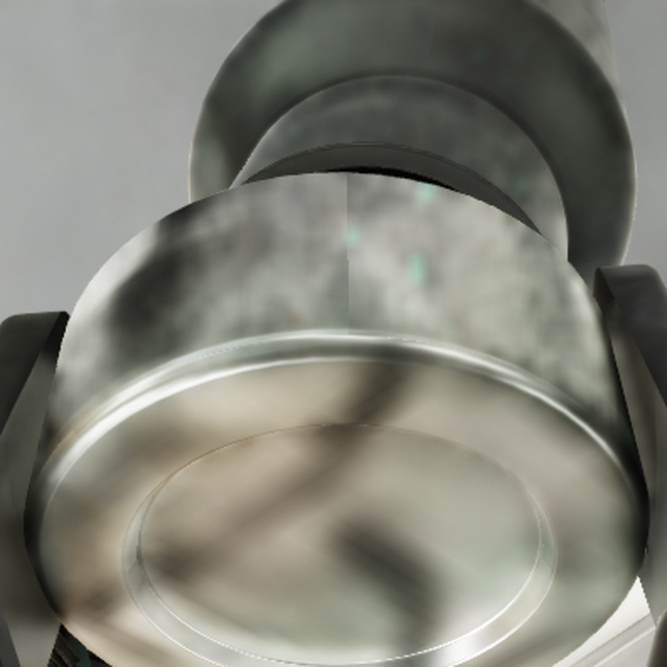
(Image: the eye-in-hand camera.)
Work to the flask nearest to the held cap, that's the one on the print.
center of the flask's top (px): (373, 333)
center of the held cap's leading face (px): (340, 397)
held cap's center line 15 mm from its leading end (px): (341, 507)
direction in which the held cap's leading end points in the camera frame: [-0.05, -0.71, 0.70]
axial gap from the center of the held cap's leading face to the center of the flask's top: 25.5 mm
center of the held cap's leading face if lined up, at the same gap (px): (344, 440)
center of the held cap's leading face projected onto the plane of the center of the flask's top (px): (369, 294)
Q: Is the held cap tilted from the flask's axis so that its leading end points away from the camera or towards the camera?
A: towards
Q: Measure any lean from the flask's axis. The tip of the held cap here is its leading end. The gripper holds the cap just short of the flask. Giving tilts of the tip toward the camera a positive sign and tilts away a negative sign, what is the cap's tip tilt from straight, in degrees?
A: +12.6°
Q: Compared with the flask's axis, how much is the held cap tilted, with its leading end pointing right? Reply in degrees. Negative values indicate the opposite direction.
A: -11.8
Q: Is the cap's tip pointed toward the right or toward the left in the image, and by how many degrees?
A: Toward the left, 11.8°
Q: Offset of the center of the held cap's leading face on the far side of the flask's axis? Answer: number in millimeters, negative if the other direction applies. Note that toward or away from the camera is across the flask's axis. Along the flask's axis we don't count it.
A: -5.1
